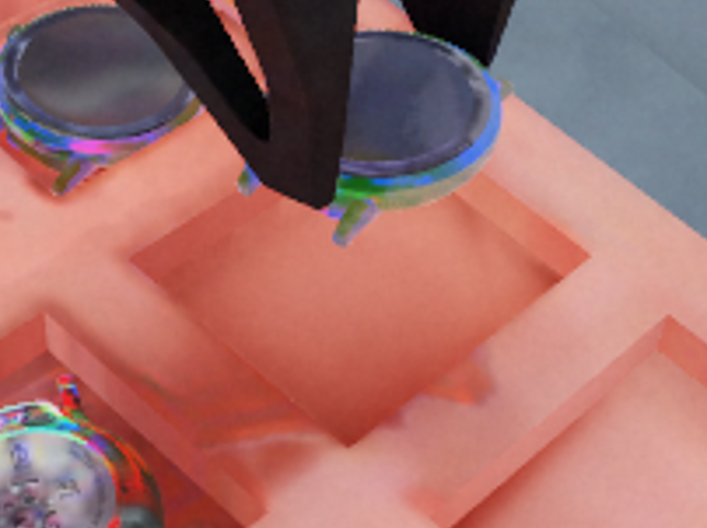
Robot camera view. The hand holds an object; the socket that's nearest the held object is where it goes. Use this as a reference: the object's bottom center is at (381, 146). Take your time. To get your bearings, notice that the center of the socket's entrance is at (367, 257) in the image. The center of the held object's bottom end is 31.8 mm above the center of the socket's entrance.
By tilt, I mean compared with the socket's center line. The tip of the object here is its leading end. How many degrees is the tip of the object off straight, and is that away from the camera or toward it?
3°, toward the camera
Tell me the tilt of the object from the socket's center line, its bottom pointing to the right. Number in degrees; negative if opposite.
6
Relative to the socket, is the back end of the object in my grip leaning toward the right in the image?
No
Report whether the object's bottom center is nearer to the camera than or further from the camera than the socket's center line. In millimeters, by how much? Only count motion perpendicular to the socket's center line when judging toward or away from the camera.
Nearer, 0.8 mm
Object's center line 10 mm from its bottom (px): (379, 103)
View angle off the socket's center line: 40°
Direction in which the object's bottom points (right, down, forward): [-0.07, 0.69, 0.72]
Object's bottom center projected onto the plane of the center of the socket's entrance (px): (368, 261)
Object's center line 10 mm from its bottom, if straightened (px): (385, 106)
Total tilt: 7°
